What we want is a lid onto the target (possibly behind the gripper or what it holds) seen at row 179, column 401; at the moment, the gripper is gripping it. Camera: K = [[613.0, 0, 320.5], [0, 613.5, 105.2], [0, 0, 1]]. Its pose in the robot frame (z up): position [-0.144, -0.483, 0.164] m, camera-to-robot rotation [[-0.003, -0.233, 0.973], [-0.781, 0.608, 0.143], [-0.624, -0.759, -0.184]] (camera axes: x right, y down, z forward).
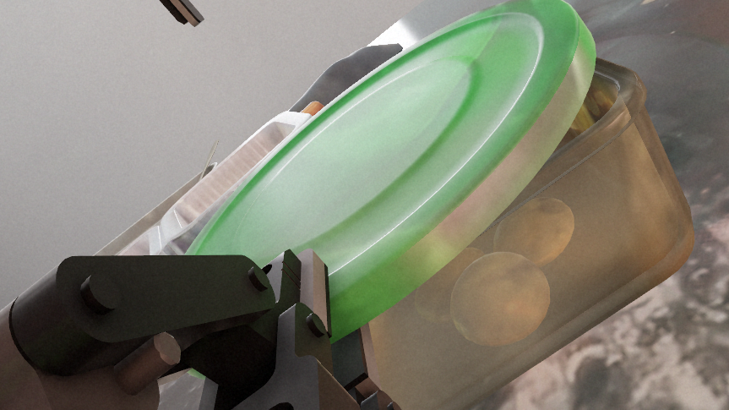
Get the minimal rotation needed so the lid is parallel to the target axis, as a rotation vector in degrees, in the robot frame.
[0, 0, 0]
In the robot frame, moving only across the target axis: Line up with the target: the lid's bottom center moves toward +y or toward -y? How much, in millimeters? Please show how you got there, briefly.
Move to the right ≈ 9.8 mm, along [0.14, -0.99, 0.00]
Move further from the camera ≈ 10.7 mm, along [0.99, 0.14, 0.00]
y: 9.8 × -0.99 + 10.7 × 0.14 = -8.2 mm
Answer: 8.2 mm -y
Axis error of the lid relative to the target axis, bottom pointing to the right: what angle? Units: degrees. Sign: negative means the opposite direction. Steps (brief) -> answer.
Bottom at (363, 170)
10 mm back along its center line: (348, 151)
If it were straight, that would be at (348, 151)
The difference has a component of 0.0 px to the right
At about 2.49 px/mm, that's 0.0 / 2.49 = 0.0 mm
Its top leans asin(0.0 / 10) = 0° that way
Answer: 0
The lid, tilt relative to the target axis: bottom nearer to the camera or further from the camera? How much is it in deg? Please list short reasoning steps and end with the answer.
If it were straight, the lid would be seen about 72° from end-on
It's seen about 72° from end-on
Its top leans 72 - 72 = 0°
Answer: 0 degrees
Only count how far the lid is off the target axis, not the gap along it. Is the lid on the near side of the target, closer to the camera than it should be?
Yes
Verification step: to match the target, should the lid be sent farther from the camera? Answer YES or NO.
YES
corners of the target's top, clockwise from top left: (256, 232), (524, 30), (671, 80), (216, 404)
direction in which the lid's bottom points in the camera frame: [0.62, 0.76, 0.19]
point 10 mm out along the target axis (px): (387, 162)
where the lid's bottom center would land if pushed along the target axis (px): (389, 201)
